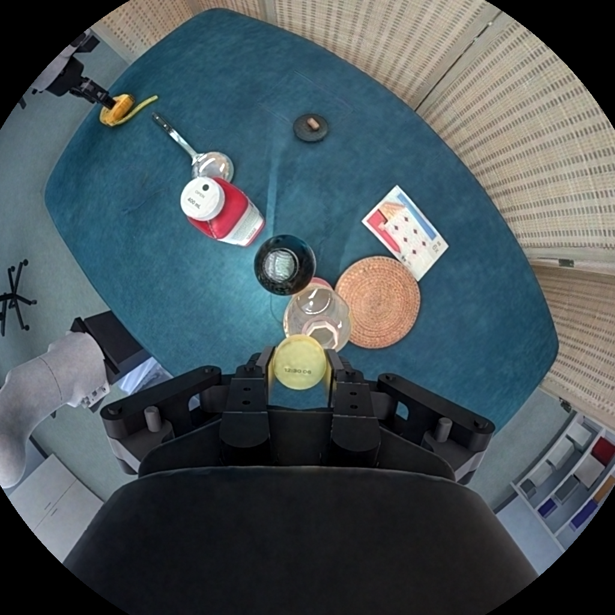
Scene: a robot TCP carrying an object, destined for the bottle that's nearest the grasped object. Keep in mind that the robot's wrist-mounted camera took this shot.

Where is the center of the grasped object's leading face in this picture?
[299, 357]
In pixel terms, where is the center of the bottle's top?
[321, 340]
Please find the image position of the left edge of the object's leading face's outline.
[275, 359]
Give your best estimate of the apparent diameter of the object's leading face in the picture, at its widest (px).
48
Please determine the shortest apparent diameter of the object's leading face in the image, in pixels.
46
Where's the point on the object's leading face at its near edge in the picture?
[297, 334]
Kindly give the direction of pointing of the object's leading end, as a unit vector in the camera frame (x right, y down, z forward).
[-0.03, -0.04, 1.00]
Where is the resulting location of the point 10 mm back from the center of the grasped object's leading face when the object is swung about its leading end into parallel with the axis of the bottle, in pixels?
[299, 364]
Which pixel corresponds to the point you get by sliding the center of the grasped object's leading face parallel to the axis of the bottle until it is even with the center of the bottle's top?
[300, 339]
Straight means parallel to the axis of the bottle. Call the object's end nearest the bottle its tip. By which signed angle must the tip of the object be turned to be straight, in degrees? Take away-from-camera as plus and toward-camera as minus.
-9°
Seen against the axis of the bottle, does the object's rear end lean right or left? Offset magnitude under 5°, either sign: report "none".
none
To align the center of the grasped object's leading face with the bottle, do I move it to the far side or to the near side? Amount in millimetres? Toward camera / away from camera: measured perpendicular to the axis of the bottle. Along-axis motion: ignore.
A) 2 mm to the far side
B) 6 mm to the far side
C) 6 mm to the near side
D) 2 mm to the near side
A
